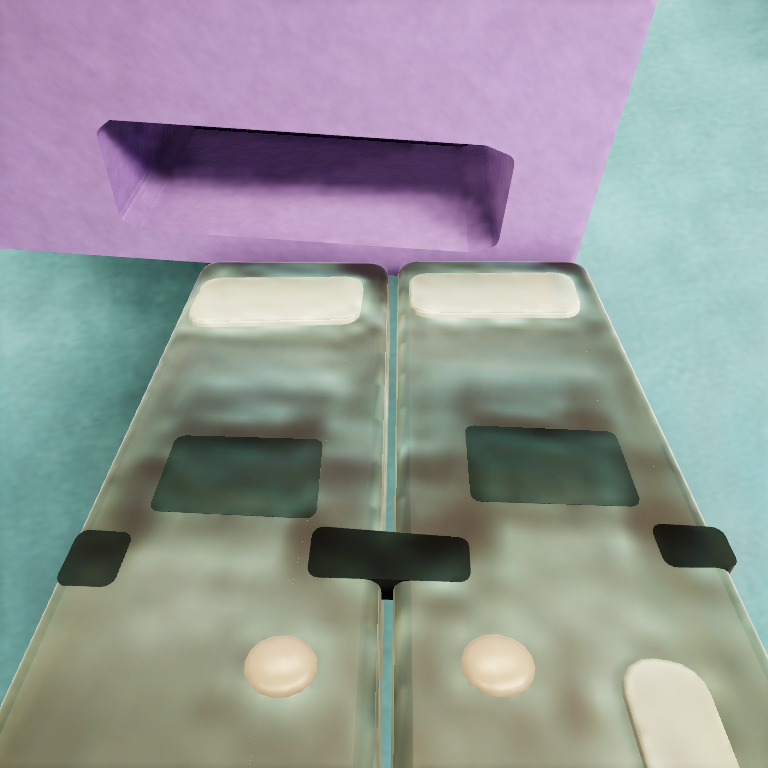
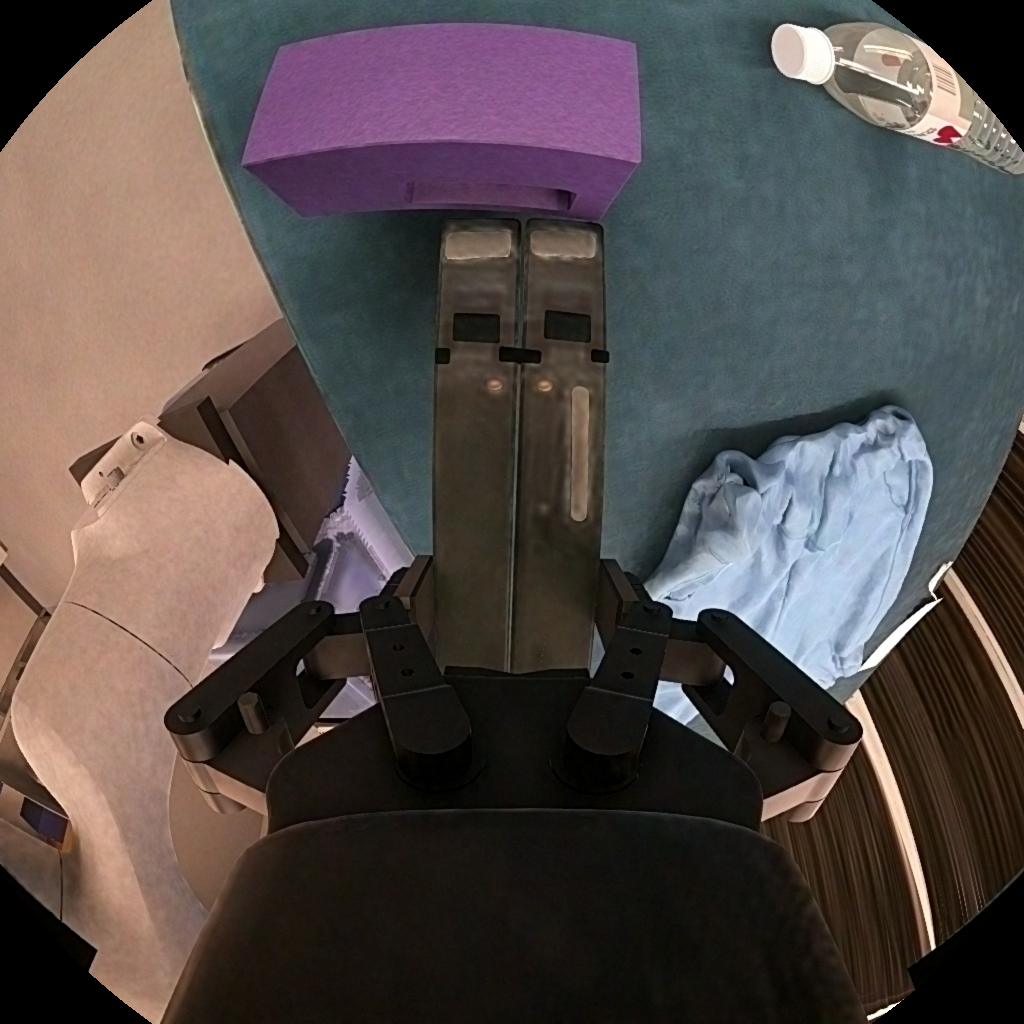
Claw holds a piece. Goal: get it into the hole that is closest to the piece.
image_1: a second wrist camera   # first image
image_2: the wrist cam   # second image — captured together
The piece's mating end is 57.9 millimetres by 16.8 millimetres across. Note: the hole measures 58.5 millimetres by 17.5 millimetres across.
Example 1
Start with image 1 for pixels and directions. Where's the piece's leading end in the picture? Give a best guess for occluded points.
[392, 299]
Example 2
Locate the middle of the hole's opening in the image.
[307, 190]
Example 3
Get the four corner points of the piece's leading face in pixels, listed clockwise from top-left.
[207, 257], [580, 256], [564, 337], [223, 337]
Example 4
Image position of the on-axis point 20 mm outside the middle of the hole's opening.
[285, 273]
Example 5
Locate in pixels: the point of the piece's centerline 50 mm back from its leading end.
[387, 571]
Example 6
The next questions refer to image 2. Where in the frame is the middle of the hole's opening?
[487, 194]
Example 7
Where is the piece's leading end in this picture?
[523, 225]
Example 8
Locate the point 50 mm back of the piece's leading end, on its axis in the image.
[519, 350]
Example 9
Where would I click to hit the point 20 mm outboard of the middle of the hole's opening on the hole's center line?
[482, 245]
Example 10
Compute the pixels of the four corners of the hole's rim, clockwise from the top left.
[396, 183], [578, 191], [568, 211], [405, 203]
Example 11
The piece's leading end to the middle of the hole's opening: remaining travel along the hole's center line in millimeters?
5.1 mm
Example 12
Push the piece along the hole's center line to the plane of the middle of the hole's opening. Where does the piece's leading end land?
[523, 213]
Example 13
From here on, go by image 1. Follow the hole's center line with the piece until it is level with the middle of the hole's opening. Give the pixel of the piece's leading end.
[394, 279]
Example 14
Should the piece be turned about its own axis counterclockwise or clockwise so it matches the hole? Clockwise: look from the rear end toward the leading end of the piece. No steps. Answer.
clockwise
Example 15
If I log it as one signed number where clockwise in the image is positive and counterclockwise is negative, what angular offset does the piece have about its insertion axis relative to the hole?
-4°
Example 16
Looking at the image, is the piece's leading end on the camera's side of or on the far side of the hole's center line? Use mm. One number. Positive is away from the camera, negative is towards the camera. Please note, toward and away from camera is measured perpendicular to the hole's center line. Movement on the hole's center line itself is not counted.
13.3
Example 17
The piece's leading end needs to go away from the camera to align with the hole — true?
no
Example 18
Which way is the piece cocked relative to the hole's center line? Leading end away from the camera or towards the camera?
away
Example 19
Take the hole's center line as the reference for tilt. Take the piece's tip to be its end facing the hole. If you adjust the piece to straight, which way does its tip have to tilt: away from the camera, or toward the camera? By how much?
Toward the camera, 7 degrees
